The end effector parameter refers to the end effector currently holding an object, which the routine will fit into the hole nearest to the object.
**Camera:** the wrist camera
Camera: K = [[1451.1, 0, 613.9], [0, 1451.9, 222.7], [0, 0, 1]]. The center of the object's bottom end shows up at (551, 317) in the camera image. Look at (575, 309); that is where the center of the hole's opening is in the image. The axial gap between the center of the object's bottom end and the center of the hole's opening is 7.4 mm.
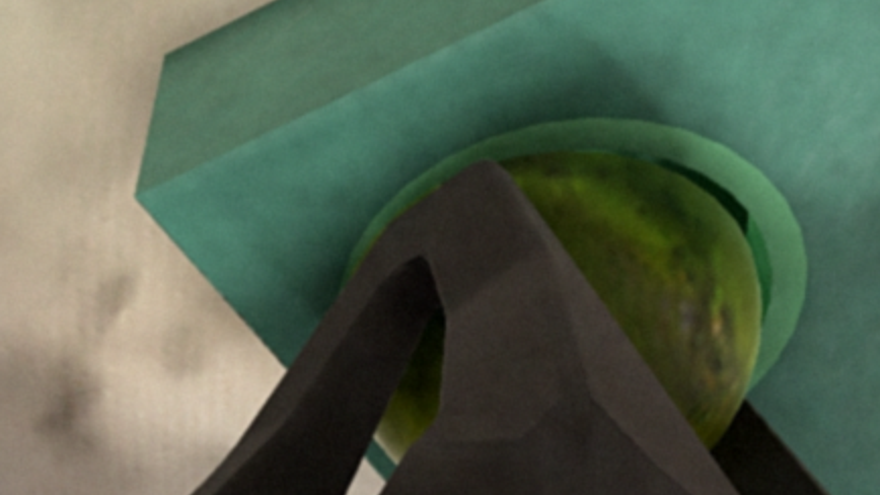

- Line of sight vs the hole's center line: 42°
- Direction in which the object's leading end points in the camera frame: [-0.13, -0.59, 0.79]
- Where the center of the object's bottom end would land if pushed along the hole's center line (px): (545, 274)
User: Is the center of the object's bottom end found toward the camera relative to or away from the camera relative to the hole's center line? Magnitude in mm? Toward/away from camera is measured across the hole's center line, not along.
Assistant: Toward, 6.0 mm
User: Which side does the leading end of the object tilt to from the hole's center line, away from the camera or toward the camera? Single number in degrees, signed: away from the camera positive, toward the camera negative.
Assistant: 1
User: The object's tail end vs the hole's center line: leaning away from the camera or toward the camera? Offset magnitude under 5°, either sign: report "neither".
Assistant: neither
